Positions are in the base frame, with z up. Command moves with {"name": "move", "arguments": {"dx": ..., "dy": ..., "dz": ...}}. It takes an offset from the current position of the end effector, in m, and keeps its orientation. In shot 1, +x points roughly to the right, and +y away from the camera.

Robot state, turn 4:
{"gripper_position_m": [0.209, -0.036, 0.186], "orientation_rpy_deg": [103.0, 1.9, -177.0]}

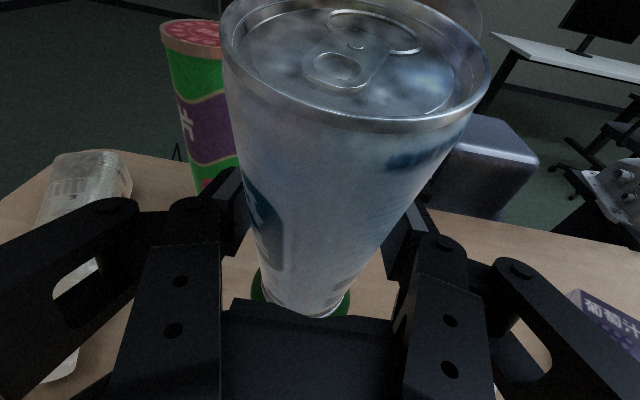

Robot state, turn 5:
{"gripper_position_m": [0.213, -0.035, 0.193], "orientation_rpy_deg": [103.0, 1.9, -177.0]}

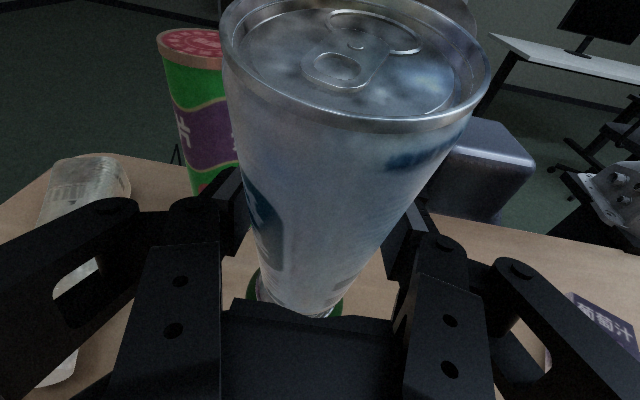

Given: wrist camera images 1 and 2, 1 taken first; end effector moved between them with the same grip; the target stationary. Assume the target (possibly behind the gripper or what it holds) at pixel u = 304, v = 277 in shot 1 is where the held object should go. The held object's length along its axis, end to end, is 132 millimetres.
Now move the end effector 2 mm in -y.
{"name": "move", "arguments": {"dx": 0.000, "dy": -0.002, "dz": 0.000}}
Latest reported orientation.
[103.0, 1.9, -177.0]
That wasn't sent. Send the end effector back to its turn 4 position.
{"name": "move", "arguments": {"dx": -0.004, "dy": -0.001, "dz": -0.007}}
